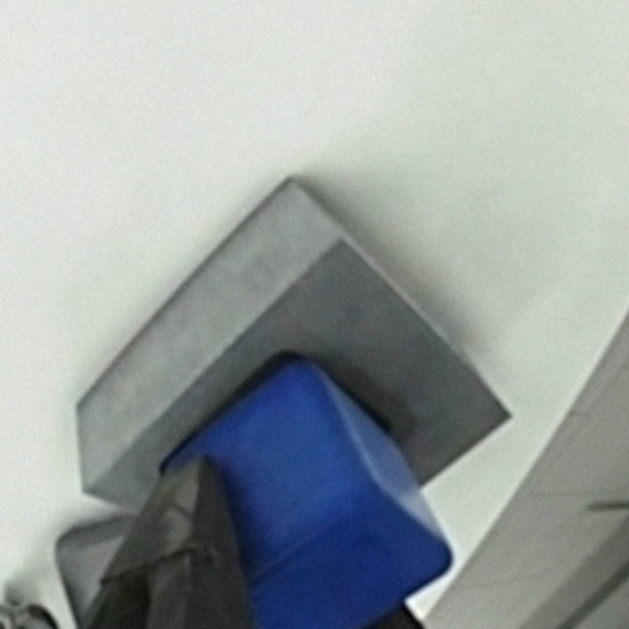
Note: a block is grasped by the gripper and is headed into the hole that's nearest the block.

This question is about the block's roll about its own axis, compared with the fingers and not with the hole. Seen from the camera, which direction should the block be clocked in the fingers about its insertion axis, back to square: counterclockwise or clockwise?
counterclockwise
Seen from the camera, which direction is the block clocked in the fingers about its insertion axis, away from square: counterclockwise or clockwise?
clockwise
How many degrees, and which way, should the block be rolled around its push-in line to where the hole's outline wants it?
6° counterclockwise.
